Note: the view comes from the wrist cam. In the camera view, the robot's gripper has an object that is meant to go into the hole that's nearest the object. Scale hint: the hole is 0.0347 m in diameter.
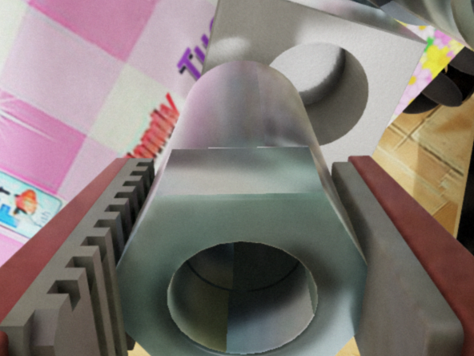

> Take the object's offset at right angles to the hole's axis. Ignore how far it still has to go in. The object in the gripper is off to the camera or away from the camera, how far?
To the camera, 7 mm.
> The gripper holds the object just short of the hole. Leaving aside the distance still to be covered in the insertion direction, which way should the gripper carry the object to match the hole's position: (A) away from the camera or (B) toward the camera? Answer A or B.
A
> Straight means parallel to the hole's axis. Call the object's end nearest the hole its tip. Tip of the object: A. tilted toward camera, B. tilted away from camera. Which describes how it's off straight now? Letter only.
B
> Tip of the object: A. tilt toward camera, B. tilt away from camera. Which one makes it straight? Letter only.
A
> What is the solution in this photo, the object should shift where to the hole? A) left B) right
B
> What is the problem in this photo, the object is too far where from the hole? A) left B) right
A
